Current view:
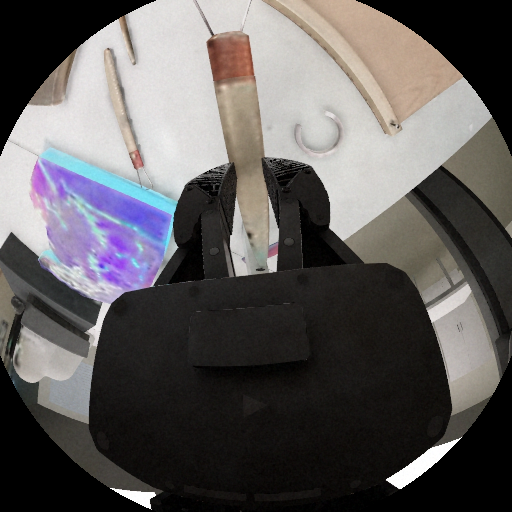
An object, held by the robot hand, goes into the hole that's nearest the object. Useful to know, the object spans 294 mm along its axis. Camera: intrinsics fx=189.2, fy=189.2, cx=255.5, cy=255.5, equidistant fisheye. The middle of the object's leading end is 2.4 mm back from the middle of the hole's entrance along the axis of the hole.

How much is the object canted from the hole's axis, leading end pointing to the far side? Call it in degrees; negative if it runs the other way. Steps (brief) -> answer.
Leading end at [263, 267]
50 mm back along its center line: [259, 240]
If it were straight, that would be at [267, 240]
The difference has a component of 1.0 px to the near side
At about 0.64 px/mm, that's 1.0 / 0.64 = 1.6 mm
Its tail end leans asin(1.6 / 50) = 2° that way, so its leading end points to the far side
Final answer: 2
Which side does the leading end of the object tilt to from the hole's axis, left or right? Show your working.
Leading end at [263, 267]
50 mm back along its center line: [259, 240]
If it were straight, that would be at [267, 240]
The difference has a component of 8.2 px left
At about 0.91 px/mm, that's 8.2 / 0.91 = 9.0 mm
Its tail end leans asin(9.0 / 50) = 10° that way, so its leading end points right
Final answer: Right
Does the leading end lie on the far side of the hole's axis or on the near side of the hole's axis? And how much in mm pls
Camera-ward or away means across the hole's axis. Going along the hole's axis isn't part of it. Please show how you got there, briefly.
Leading end at [263, 267], hole at [260, 269]
Gap along the axis ≈ 2.4 mm
Pushed straight in, it lands at [262, 268]
Its miss has a component of 1.5 px to the far side
Scale that way ≈ 0.62 px/mm
Offset = 1.5 / 0.62 = 2.4 mm
Final answer: Far side, 2.4 mm
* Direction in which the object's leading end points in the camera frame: [0.11, 0.64, 0.76]
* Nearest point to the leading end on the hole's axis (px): [260, 268]
